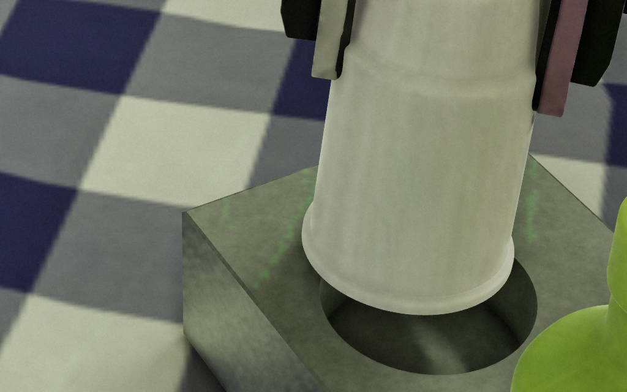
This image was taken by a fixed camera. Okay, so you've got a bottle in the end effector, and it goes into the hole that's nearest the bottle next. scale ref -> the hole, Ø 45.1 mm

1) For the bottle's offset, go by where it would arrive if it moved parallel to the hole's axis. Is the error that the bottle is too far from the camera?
Yes

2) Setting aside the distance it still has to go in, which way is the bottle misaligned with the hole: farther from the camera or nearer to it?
Farther

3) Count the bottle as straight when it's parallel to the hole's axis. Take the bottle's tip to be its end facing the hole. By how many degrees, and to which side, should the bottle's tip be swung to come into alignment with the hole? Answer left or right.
2.5 degrees, right

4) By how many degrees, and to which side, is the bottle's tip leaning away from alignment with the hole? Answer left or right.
2.5 degrees, left

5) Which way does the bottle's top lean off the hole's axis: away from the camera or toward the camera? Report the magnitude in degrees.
Away, 4.0 deg

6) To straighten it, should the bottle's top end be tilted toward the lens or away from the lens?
Toward the lens, 4.0 degrees.

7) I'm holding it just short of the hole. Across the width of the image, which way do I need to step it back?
To the right.

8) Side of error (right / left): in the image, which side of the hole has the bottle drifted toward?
Left
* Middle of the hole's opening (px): [428, 294]
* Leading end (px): [407, 245]
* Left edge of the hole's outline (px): [320, 280]
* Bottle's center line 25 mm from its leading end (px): [424, 147]
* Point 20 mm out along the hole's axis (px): [438, 222]
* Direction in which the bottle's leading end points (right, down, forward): [-0.10, 0.79, 0.60]
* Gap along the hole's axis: 6.0 mm
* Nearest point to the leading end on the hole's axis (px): [431, 273]
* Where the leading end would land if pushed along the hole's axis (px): [404, 266]
